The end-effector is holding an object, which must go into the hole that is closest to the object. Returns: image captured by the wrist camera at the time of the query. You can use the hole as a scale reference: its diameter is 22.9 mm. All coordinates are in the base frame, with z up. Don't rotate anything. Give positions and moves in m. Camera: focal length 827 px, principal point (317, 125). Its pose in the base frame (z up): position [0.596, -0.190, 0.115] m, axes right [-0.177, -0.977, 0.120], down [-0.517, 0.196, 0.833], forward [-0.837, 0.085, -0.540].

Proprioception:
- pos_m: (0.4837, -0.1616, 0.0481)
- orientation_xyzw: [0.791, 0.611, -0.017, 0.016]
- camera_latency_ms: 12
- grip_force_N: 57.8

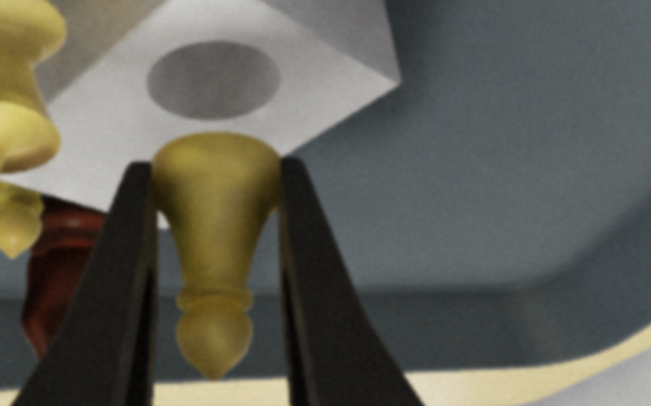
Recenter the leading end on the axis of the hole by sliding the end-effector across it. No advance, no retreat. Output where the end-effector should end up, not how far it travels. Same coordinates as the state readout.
(0.4835, -0.1619, 0.0481)

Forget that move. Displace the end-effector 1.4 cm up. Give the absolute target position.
(0.4837, -0.1616, 0.0621)

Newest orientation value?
[0.791, 0.611, -0.017, 0.016]
